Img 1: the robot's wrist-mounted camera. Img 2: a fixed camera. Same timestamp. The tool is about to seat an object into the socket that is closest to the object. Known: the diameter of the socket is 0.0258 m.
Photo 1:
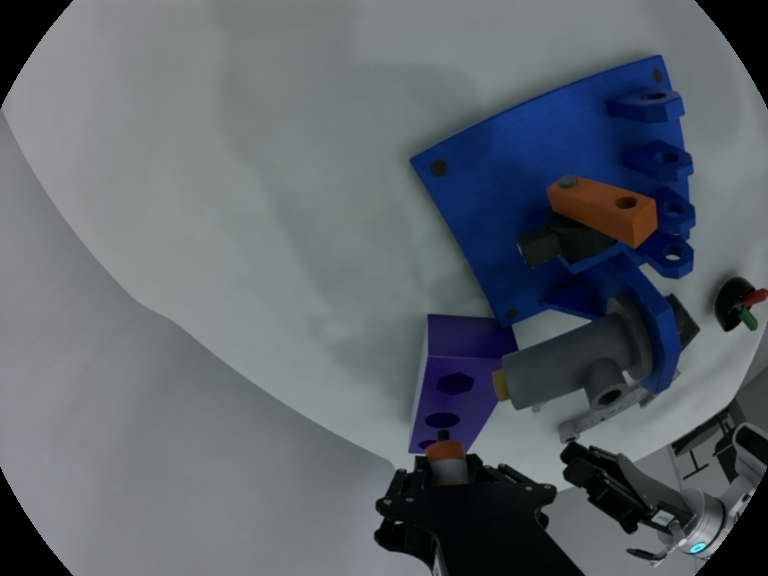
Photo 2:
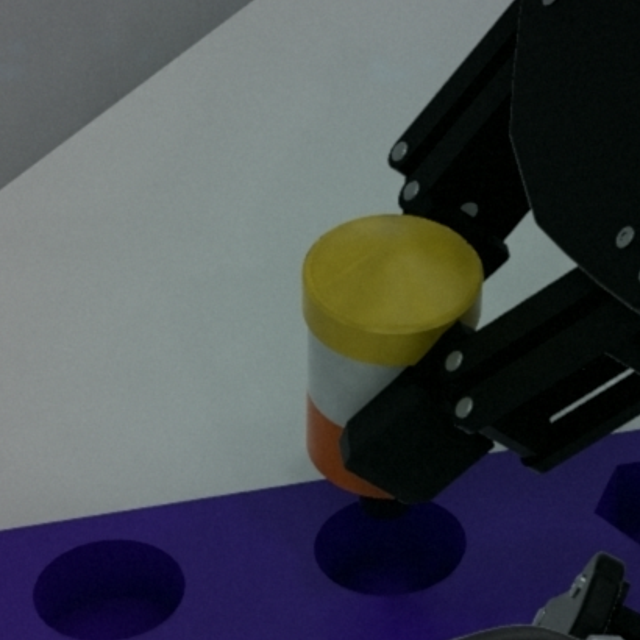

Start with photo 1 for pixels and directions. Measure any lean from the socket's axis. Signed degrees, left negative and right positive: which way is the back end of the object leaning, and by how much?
+5°

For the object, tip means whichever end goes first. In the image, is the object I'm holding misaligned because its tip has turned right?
No

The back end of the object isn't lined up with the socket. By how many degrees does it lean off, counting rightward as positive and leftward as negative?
+5°

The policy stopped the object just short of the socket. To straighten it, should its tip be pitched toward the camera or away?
Its tip should be pitched toward the camera.

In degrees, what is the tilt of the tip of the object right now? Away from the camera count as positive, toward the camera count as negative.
+3°

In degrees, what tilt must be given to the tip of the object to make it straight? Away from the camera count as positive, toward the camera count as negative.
-3°
